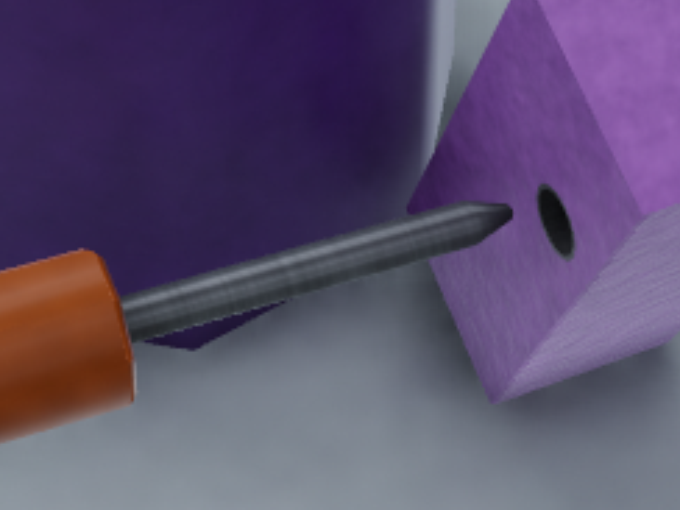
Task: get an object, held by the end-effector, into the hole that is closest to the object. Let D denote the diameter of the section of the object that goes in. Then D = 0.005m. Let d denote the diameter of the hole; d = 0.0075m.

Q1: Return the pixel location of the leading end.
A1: [511, 211]
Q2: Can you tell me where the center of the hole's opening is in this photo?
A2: [555, 222]
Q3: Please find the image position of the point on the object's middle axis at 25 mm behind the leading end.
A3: [296, 272]
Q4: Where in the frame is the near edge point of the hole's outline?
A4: [567, 218]
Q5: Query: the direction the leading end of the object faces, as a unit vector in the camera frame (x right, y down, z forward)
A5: [0.95, -0.22, 0.24]
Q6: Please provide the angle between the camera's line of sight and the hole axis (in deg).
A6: 69.5 degrees
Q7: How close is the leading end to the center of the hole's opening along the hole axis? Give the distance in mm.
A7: 2.5 mm
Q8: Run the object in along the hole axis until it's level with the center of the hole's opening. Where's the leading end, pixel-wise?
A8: [532, 204]
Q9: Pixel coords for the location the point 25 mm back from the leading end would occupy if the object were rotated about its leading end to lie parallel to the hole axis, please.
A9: [298, 282]
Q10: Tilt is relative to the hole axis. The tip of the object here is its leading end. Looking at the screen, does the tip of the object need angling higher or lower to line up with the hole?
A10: Higher
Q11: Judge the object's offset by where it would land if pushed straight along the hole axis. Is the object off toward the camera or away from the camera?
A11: away from the camera
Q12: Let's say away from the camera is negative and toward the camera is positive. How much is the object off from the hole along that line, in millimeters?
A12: -5.0 mm
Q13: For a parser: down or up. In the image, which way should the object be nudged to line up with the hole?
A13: down
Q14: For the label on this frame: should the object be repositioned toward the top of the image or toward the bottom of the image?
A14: Bottom
